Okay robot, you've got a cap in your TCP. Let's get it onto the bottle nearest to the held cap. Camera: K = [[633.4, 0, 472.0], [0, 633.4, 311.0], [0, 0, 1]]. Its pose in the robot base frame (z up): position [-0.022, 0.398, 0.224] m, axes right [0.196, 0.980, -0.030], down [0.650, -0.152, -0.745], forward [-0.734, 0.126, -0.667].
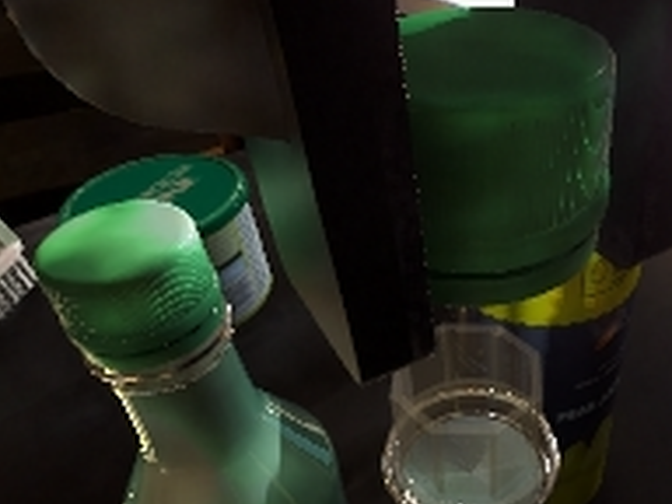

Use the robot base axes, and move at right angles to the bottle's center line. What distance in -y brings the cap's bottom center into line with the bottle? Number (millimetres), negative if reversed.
1.8
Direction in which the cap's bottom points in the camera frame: [0.04, 0.74, 0.67]

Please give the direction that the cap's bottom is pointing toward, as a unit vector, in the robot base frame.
[0.00, 0.01, -1.00]
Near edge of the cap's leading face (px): [483, 309]
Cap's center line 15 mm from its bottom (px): [471, 93]
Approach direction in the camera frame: [0.03, 0.74, 0.67]

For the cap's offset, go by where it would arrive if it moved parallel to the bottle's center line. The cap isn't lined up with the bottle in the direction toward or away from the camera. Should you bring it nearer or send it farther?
Farther

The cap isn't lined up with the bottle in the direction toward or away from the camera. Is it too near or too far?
Too near
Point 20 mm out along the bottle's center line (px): [460, 251]
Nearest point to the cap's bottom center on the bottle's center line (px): [458, 226]
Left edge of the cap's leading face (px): [361, 237]

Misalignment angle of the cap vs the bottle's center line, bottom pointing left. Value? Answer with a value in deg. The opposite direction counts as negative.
-1

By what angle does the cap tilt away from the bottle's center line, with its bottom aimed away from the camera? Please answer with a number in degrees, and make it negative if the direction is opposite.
0
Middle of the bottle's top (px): [466, 374]
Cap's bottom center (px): [478, 231]
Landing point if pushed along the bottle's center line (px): [482, 379]
